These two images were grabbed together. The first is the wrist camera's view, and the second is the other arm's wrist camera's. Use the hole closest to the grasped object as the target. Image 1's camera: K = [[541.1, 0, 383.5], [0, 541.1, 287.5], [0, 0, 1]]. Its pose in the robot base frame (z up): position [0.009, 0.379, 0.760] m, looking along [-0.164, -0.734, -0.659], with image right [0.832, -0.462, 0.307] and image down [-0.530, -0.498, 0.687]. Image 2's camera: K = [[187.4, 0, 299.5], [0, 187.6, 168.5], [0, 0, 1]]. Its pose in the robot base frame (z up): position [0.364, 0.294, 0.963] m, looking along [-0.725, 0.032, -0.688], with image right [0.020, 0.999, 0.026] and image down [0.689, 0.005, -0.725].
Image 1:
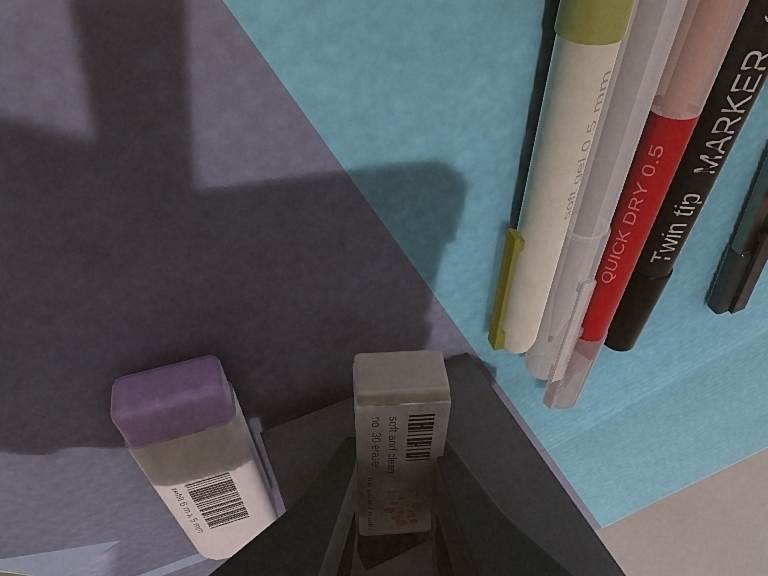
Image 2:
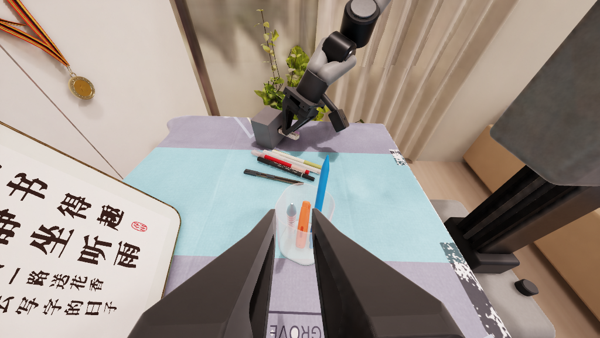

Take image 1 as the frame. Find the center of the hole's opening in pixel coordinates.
x=392, y=524

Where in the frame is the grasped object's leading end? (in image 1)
x=393, y=514

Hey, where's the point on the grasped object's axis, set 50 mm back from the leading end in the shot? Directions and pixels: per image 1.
x=400, y=373

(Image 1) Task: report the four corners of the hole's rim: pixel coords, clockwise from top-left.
x=342, y=515, x=416, y=481, x=443, y=533, x=365, y=571

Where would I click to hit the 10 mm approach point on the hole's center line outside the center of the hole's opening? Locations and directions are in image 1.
x=393, y=506

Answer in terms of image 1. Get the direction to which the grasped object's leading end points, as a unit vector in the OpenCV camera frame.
[-0.01, 0.76, 0.65]

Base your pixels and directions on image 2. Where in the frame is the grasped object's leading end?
x=280, y=129

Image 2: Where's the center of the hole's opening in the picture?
x=279, y=129

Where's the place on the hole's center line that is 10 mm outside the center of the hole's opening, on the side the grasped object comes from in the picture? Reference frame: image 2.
x=283, y=130

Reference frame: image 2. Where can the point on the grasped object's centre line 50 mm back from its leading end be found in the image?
x=297, y=137

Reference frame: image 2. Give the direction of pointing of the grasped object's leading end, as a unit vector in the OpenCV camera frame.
[-0.86, -0.42, 0.29]

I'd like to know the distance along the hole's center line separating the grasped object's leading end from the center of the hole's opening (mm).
1.5 mm

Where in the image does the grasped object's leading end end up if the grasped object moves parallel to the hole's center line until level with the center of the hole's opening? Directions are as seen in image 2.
x=279, y=129

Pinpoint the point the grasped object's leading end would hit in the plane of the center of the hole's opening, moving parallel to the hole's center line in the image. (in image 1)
x=393, y=517

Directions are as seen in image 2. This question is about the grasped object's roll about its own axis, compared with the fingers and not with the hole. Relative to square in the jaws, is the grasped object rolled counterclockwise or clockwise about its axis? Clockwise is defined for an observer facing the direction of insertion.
Counterclockwise

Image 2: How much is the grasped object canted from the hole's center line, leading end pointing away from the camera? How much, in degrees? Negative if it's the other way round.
-1

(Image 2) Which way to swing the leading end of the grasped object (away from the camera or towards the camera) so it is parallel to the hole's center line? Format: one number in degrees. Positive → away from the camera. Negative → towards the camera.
+1

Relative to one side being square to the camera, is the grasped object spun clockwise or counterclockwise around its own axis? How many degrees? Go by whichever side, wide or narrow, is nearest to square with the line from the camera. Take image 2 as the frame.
Unclear from this view: somewhere between 3 degrees clockwise and 66 degrees counterclockwise. A closer look or another angle would help.

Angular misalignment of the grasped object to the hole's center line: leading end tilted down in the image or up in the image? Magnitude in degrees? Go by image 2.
Up, 5 degrees

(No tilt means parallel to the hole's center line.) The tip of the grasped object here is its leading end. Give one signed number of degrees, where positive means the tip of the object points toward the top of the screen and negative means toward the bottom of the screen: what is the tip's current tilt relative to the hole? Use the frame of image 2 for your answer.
5

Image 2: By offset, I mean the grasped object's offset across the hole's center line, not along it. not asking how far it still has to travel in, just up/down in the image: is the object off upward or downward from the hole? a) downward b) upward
a

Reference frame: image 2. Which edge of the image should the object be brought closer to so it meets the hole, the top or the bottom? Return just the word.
top

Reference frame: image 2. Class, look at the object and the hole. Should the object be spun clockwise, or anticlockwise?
anticlockwise

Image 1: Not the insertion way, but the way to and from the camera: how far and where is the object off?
1.6 mm too far from the camera
